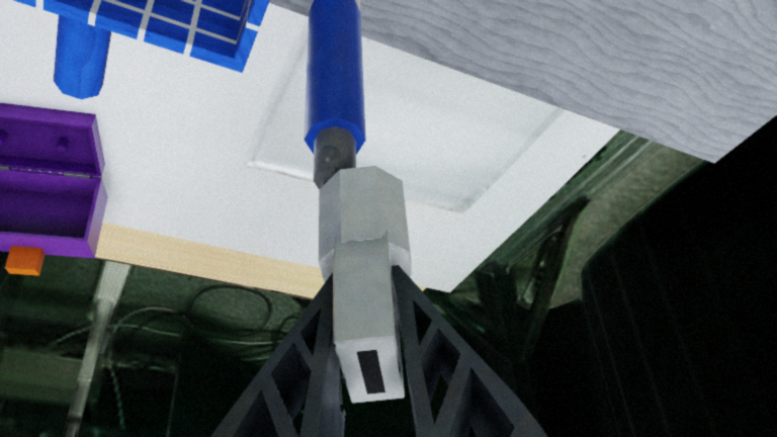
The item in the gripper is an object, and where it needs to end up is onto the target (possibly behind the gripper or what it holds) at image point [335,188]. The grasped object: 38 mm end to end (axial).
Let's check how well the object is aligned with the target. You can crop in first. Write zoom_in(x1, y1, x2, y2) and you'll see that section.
zoom_in(210, 140, 450, 380)
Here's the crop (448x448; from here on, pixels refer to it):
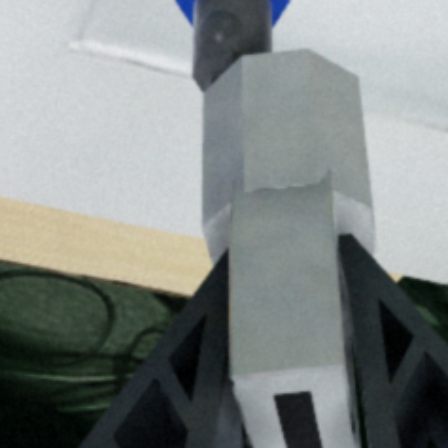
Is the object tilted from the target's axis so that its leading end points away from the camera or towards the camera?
Away
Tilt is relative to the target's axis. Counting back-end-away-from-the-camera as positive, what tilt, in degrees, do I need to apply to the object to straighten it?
5 degrees
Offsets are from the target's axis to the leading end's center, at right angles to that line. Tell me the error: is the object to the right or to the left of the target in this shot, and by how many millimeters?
To the right, 5.4 millimeters
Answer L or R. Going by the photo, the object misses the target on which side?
R
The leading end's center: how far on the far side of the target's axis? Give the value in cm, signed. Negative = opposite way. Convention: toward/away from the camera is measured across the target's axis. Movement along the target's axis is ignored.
-0.04
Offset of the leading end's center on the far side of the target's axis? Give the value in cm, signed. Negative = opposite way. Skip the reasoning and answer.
-0.04
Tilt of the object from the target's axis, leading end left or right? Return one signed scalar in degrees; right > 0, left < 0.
-1
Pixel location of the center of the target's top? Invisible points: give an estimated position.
(232, 91)
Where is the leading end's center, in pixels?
(284, 104)
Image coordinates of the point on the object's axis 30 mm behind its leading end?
(297, 351)
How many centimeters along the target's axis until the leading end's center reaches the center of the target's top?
0.22 cm
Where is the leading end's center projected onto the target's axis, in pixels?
(232, 107)
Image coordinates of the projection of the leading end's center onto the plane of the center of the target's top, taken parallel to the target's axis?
(283, 88)
